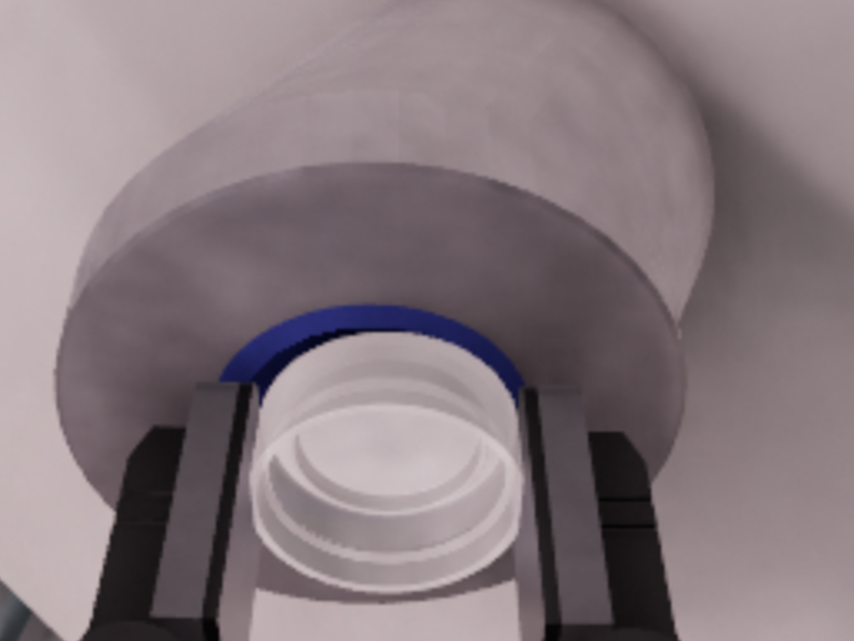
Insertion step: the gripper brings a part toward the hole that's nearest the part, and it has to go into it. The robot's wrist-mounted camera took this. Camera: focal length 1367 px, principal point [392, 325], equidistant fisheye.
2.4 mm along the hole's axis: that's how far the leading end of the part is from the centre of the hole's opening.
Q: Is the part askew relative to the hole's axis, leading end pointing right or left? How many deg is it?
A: right, 1°
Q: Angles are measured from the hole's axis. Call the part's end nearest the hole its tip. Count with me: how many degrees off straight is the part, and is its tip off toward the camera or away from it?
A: 3 degrees, away from the camera.
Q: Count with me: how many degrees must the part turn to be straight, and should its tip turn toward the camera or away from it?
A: 3 degrees, toward the camera.
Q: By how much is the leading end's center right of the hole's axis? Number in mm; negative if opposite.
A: 2
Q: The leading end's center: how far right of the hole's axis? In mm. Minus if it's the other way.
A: 2
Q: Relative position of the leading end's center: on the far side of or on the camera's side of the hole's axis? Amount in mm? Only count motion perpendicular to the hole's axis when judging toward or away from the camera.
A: camera's side, 2 mm
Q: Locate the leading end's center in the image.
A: [388, 426]
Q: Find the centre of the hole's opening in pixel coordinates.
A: [370, 423]
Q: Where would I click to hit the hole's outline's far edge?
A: [371, 506]
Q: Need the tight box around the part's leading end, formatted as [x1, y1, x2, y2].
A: [260, 328, 517, 512]
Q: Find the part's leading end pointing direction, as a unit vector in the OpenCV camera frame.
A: [0.01, -0.65, 0.76]
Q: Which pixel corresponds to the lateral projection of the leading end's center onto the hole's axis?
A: [370, 437]
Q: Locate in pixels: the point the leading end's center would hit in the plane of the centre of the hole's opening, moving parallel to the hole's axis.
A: [388, 411]
